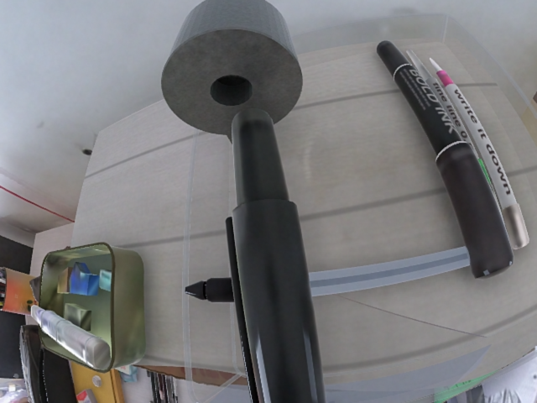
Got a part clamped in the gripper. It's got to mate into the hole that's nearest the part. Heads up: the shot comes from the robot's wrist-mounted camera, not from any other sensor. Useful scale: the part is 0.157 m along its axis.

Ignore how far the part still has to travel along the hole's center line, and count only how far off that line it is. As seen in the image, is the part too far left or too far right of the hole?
Too far right

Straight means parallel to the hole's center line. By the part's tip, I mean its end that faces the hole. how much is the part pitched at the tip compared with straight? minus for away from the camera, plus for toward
+3°

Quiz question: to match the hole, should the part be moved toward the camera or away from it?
Toward it

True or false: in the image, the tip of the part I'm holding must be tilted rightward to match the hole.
True

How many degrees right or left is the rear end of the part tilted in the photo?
4° right.

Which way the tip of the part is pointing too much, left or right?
It points too much to the left.
